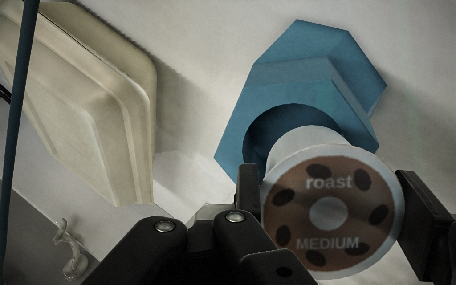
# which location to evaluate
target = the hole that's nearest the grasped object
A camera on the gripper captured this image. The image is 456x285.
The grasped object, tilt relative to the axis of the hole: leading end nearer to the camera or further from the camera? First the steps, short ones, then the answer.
Leading end at (309, 165)
30 mm back along its center line: (321, 197)
If it were straight, that would be at (310, 201)
The difference has a component of 4.5 px nearer to the camera
At about 2.38 px/mm, that's 4.5 / 2.38 = 1.9 mm
Its rear end leans asin(1.9 / 30) = 4° that way, so its leading end points further from the camera
So: further
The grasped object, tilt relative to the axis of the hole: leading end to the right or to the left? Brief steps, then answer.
Leading end at (309, 165)
30 mm back along its center line: (321, 197)
If it were straight, that would be at (310, 201)
The difference has a component of 10.7 px to the right
At about 2.79 px/mm, that's 10.7 / 2.79 = 3.8 mm
Its rear end leans asin(3.8 / 30) = 7° that way, so its leading end points to the left
So: left
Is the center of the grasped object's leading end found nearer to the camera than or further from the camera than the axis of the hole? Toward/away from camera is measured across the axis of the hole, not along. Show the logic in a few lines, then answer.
Leading end at (309, 165), hole at (293, 152)
Gap along the axis ≈ 3.8 mm
Pushed straight in, it lands at (309, 161)
Its miss has a component of 8.8 px further from the camera
Scale that way ≈ 2.09 px/mm
Offset = 8.8 / 2.09 = 4.2 mm
So: further
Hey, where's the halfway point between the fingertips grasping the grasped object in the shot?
(320, 187)
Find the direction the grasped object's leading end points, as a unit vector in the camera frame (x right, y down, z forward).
[0.02, -0.34, 0.94]
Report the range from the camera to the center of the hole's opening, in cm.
20.0 cm
